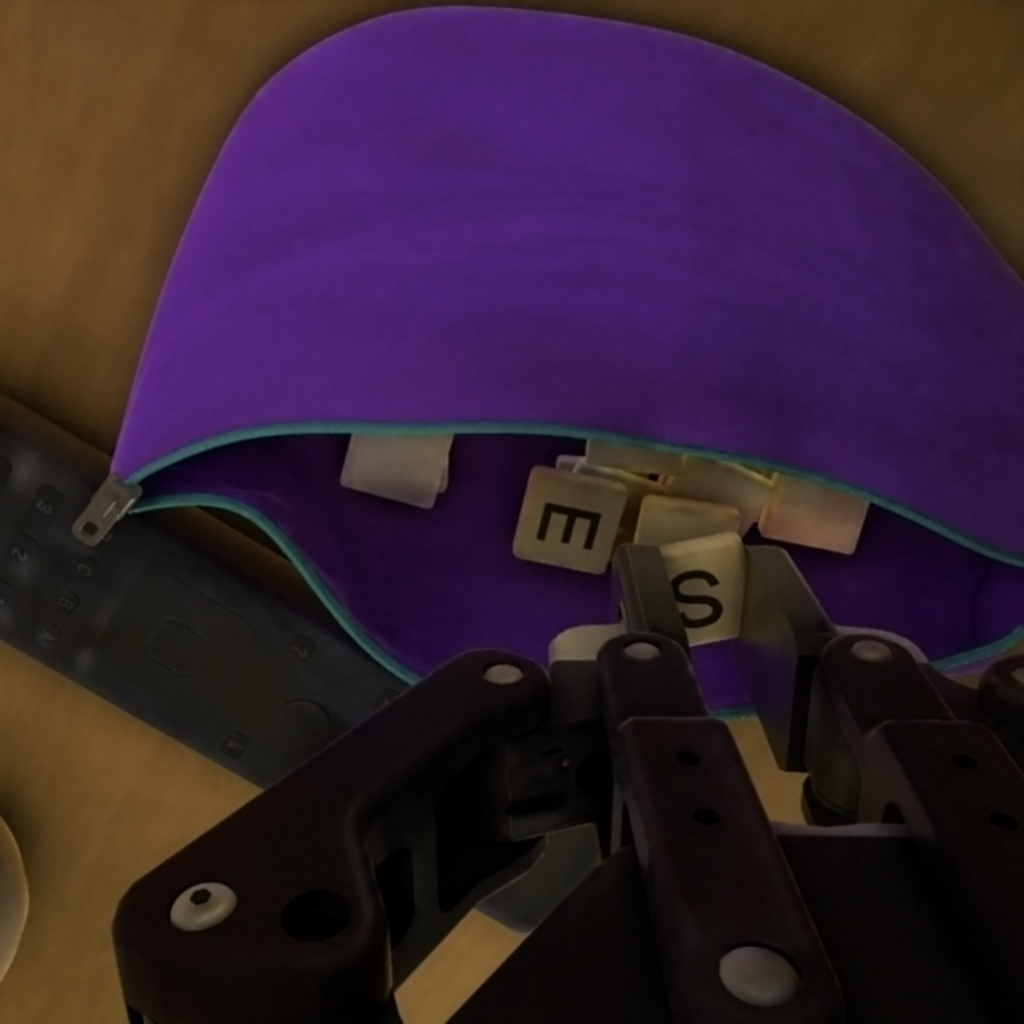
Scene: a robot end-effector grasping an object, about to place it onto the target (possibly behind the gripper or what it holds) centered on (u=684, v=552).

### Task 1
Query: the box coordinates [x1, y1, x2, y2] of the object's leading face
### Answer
[629, 528, 752, 641]

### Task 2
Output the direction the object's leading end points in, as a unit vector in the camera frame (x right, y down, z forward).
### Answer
[0.01, -0.40, 0.91]

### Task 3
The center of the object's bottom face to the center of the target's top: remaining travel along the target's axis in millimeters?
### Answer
18.5 mm

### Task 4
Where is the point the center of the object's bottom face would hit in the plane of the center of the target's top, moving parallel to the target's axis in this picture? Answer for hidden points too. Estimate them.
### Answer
(678,538)

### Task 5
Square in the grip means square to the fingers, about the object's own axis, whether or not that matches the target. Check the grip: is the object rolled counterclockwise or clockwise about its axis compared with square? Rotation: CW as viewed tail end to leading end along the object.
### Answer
Counterclockwise

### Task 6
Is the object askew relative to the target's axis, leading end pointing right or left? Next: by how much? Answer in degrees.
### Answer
1.0° left

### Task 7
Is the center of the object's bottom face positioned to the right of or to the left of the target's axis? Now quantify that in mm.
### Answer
0.3 mm left

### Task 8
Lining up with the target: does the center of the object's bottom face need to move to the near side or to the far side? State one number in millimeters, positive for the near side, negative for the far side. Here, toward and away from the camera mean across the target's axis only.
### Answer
-3.2

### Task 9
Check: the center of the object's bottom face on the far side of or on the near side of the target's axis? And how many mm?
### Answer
3.2 mm to the near side

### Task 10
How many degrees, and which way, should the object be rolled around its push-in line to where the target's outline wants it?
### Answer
21.0° clockwise.

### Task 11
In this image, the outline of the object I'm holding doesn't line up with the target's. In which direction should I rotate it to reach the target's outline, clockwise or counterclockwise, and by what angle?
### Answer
Clockwise, 21.0°.

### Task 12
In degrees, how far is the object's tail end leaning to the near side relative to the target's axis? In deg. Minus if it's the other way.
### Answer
1.2

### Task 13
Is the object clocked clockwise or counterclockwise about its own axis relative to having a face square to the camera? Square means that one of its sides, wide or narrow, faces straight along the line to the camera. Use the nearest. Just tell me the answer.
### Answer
Clockwise

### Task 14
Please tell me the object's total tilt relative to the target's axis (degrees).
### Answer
1.6
